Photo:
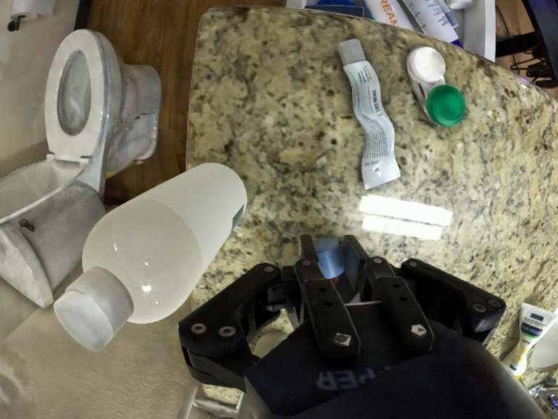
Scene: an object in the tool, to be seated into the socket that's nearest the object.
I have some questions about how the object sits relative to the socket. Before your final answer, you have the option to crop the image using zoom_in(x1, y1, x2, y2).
zoom_in(300, 220, 400, 320)
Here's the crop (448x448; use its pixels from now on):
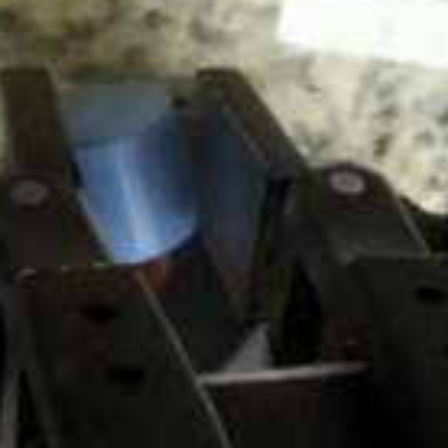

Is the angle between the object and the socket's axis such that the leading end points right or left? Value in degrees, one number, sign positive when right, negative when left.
0

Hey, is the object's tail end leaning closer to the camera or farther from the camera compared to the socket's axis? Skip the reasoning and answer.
Farther

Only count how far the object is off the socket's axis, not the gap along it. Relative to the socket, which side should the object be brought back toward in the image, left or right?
Left

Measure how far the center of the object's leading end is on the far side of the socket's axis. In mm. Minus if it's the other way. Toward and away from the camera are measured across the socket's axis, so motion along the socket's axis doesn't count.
-2.9

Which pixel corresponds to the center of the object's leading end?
[134, 226]

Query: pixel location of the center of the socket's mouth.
[99, 275]

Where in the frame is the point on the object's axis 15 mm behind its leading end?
[111, 140]

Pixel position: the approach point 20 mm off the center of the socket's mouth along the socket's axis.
[70, 169]

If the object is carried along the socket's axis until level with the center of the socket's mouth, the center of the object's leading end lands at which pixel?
[145, 273]

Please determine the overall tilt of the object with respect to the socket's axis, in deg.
3°
